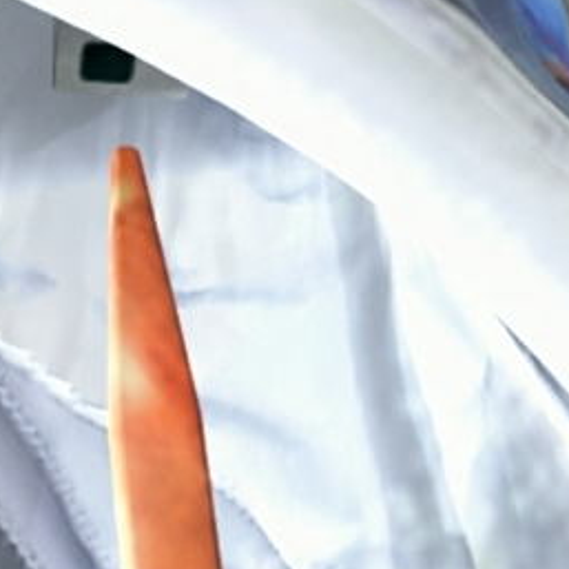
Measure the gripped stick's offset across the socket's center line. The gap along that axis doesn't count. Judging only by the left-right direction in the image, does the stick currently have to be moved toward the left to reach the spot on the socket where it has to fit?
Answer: Yes

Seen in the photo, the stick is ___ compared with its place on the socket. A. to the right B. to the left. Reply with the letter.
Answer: A

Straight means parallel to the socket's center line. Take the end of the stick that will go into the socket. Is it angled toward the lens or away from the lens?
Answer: Away from the lens

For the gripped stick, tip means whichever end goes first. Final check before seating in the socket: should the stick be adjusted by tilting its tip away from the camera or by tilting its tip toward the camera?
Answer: It should be adjusted by tilting its tip 5° toward the camera.

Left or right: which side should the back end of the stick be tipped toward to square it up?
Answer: Left

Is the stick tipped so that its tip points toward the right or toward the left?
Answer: Its tip points toward the left.
